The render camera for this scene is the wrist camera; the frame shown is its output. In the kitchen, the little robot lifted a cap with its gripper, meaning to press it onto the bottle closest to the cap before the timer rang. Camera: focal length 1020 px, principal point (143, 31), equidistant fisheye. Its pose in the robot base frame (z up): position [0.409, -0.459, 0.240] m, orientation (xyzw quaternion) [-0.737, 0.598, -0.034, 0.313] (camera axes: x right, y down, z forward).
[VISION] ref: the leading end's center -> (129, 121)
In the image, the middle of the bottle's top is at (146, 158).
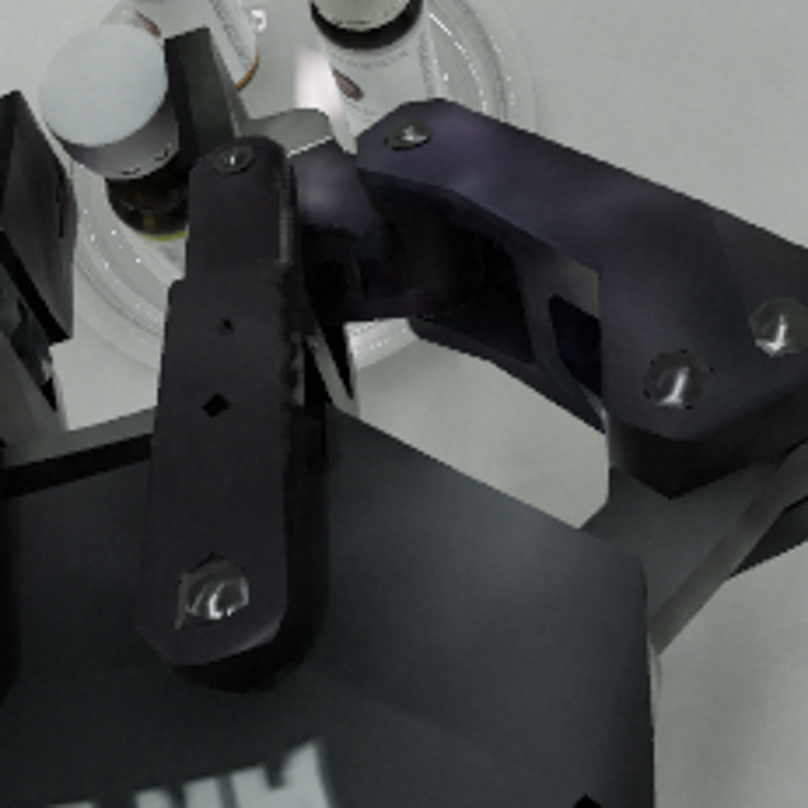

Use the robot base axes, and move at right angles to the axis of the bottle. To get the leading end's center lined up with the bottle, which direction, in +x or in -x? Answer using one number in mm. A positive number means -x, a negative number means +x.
-4.8
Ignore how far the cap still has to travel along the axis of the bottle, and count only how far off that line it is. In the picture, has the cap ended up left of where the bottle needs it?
No
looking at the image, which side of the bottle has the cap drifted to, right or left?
right
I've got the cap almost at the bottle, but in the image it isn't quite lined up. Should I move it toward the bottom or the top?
top
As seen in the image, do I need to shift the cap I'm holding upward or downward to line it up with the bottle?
upward
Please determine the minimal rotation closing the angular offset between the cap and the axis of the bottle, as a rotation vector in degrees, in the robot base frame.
[-2, -1, 0]
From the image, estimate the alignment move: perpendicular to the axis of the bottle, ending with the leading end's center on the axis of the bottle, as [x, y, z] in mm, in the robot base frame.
[4.8, 8.7, 0.0]
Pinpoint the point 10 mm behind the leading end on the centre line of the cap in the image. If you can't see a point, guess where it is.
(109, 93)
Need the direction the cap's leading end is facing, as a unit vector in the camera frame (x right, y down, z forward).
[0.29, 0.51, 0.81]
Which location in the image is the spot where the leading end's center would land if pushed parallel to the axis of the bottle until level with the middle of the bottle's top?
(181, 188)
